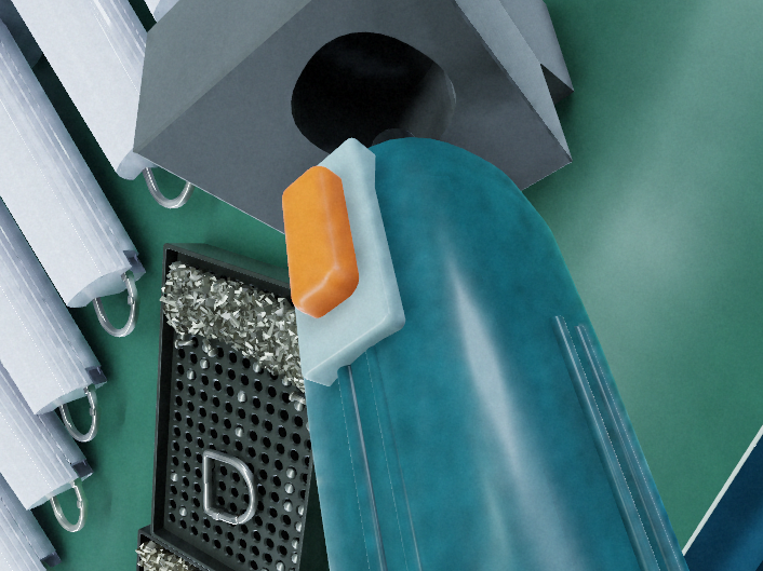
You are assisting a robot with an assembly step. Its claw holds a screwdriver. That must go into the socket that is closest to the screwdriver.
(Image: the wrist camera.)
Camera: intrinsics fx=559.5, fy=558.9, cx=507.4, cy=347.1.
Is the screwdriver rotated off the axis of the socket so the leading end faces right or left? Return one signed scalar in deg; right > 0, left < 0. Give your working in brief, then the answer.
Leading end at [395, 148]
50 mm back along its center line: [454, 369]
If it were straight, that would be at [432, 389]
The difference has a component of 23.7 px right
At about 6.88 px/mm, that's 23.7 / 6.88 = 3.4 mm
Its rear end leans asin(3.4 / 50) = 4° that way, so its leading end points left
=> -4
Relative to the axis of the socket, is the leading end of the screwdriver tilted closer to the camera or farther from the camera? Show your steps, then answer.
If it were straight, the screwdriver would be seen about 43° from end-on
It's seen about 38° from end-on
Its rear end leans 43 - 38 = 5° closer to the camera, so its leading end points farther from the camera
=> Farther
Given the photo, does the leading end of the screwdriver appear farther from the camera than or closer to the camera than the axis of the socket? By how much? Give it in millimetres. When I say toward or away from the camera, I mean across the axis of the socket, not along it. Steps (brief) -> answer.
Leading end at [395, 148], socket at [375, 108]
Gap along the axis ≈ 2.6 mm
Pushed straight in, it lands at [393, 138]
Its miss has a component of 30.4 px farther from the camera
Scale that way ≈ 4.42 px/mm
Offset = 30.4 / 4.42 = 6.9 mm
=> 6.9 mm farther
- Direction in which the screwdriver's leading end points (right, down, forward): [-0.27, -0.82, 0.51]
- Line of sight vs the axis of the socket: 40 degrees
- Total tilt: 7 degrees
